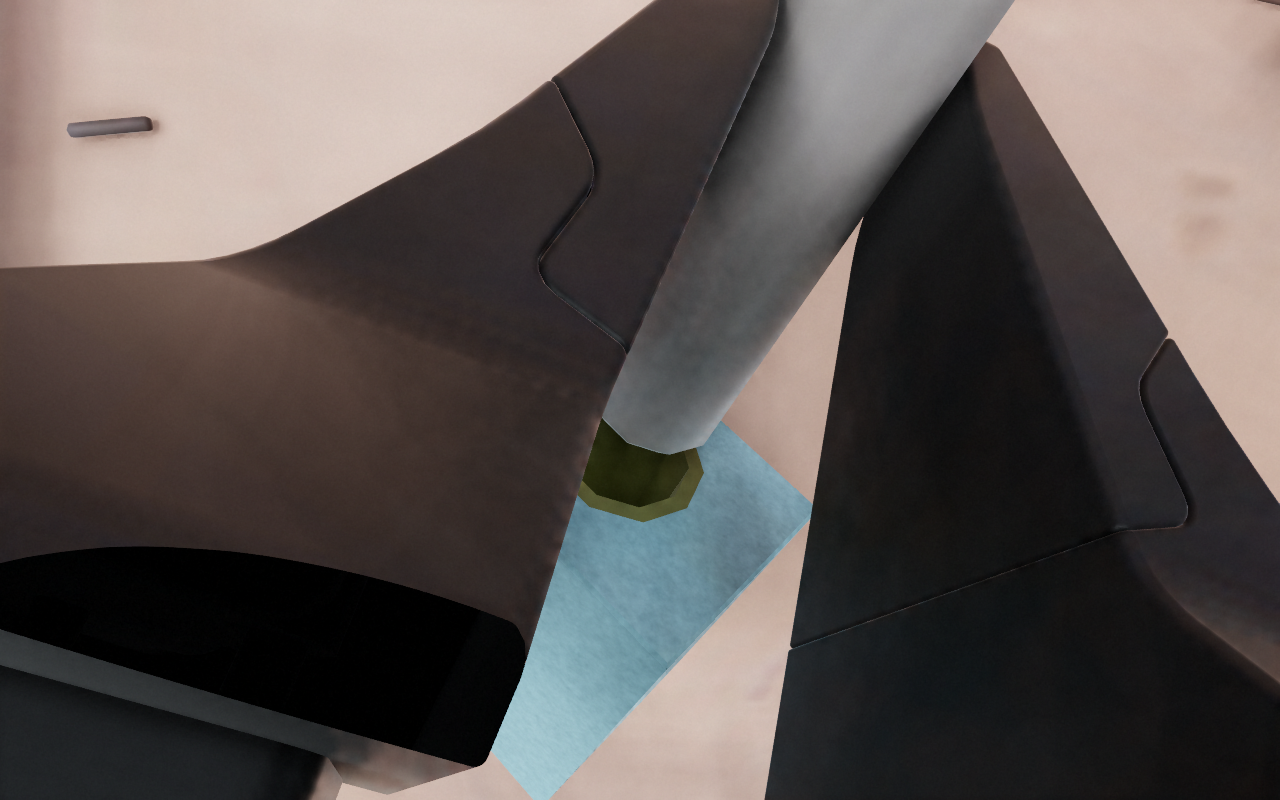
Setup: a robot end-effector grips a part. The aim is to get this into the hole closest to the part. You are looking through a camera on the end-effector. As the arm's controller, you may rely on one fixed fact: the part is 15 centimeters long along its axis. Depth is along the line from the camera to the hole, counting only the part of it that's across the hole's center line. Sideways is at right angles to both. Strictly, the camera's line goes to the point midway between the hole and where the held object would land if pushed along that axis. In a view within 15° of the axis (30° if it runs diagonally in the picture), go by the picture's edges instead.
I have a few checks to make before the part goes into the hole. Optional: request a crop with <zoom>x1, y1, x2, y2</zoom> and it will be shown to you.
<zoom>410, 0, 1080, 670</zoom>
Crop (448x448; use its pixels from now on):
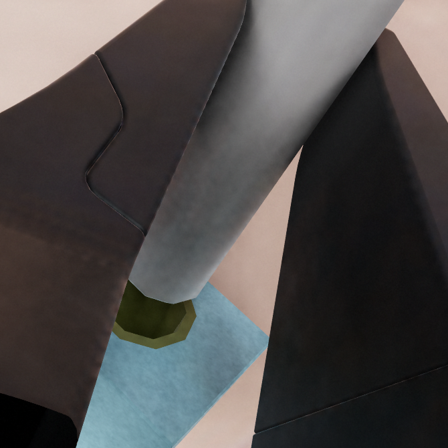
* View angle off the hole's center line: 43°
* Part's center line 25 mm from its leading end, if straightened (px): (214, 175)
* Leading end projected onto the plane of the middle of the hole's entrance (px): (149, 290)
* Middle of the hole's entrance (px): (143, 299)
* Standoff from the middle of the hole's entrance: 5.0 mm
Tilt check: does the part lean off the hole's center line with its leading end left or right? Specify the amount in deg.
1° left
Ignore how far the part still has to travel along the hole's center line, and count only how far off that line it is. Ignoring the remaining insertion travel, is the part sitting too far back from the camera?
Yes.
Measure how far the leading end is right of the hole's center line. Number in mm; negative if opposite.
0.1
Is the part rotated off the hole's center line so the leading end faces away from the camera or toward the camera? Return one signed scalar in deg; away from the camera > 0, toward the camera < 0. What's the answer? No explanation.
1
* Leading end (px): (158, 274)
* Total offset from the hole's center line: 2.8 mm
